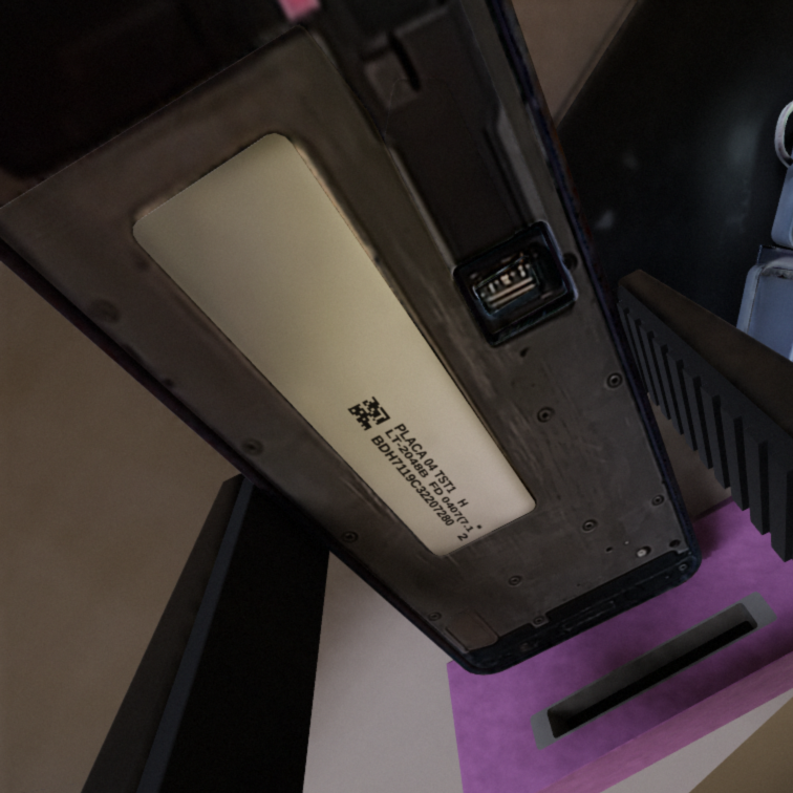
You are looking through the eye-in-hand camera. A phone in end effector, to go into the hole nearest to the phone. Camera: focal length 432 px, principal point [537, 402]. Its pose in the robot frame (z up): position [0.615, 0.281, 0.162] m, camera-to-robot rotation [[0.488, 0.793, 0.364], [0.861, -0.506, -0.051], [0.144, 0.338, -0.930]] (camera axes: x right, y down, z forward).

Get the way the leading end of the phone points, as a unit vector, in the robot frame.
[0.98, -0.07, -0.18]

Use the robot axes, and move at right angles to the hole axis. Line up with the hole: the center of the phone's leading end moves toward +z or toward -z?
+z

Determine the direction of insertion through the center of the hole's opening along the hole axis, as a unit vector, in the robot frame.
[0.95, 0.00, -0.32]

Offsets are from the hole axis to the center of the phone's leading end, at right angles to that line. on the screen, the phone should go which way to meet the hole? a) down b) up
a

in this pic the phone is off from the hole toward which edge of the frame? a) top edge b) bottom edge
a

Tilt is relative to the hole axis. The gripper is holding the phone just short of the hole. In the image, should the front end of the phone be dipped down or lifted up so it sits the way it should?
up

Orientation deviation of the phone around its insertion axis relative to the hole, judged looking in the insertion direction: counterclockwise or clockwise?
clockwise

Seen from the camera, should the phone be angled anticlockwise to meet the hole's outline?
Yes

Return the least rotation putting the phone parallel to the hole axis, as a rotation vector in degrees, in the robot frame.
[1, 8, 4]
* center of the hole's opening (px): [648, 669]
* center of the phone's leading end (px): [589, 617]
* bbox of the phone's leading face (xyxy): [488, 557, 696, 678]
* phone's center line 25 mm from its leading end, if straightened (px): [554, 583]
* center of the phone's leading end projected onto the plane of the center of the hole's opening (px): [621, 648]
